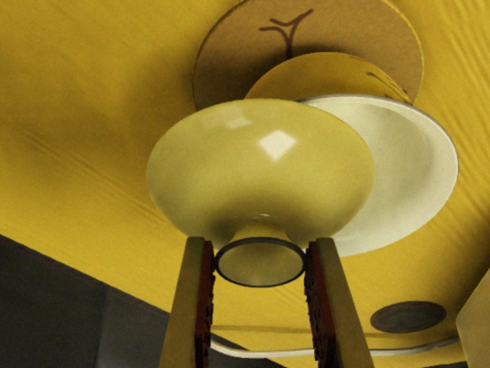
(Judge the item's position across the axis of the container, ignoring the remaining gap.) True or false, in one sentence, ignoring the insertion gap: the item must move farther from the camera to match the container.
True, it must move farther from the camera.

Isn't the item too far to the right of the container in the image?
No

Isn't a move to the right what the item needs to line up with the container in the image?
Yes
